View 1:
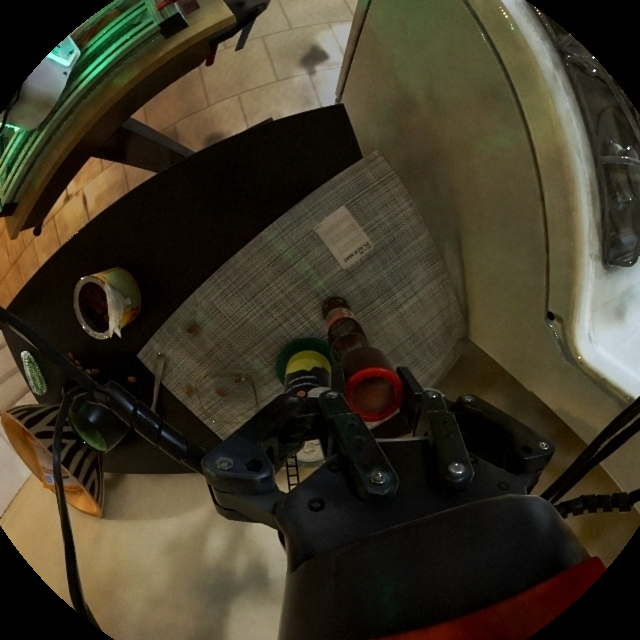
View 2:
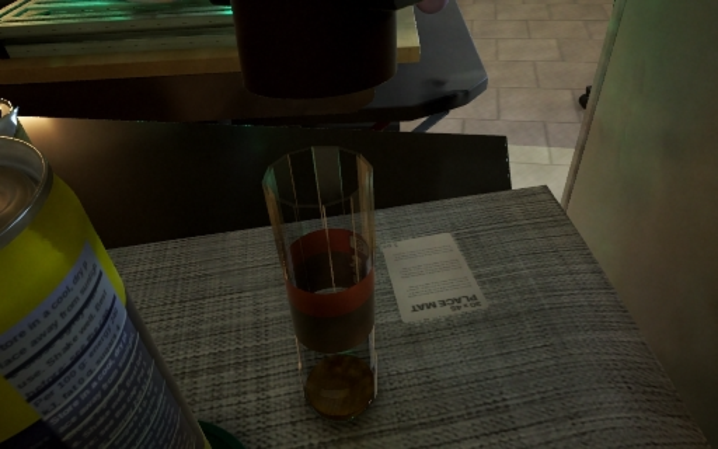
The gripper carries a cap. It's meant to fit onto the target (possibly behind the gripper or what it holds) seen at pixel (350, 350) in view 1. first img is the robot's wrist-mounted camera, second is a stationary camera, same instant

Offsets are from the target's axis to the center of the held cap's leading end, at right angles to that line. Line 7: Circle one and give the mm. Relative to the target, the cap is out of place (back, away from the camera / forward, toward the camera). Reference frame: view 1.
Back, away from the camera, 2.8 mm

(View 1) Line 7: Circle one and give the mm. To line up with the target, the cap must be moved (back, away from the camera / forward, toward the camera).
Forward, toward the camera, 2.8 mm

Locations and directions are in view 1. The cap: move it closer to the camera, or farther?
Closer

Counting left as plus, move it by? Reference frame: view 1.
5.1 mm

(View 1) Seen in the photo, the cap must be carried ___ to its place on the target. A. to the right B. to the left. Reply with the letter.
B

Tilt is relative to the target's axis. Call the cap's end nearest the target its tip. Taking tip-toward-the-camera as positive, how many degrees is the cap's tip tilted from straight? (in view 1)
-8 degrees

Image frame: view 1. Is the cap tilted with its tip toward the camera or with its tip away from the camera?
It's tilted 8° with its tip away from the camera.

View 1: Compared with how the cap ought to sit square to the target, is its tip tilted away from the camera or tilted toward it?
Away from the camera

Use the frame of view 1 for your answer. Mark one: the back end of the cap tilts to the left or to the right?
left

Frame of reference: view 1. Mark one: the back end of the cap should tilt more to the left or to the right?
right

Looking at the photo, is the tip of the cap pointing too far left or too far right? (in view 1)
It's pointing too far right.
